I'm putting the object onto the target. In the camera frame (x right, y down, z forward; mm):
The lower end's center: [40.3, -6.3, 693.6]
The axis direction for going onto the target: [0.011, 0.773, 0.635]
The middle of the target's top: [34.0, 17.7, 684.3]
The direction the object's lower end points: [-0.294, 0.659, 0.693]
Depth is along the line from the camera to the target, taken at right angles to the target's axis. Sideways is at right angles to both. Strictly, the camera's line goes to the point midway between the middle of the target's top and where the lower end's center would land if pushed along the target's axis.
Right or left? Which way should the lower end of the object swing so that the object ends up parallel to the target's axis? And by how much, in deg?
right, 18 degrees

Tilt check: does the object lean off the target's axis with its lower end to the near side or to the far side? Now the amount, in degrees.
far side, 6 degrees

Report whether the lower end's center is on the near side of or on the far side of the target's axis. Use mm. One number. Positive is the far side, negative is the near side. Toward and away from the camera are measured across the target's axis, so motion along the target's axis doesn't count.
22.7

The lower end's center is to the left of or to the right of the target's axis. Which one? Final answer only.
right
